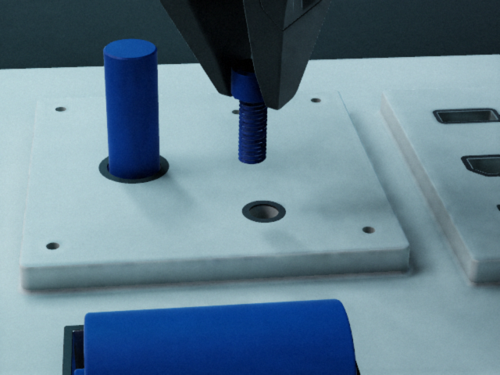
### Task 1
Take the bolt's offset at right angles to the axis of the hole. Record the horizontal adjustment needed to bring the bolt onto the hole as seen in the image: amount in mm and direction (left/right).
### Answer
4 mm right
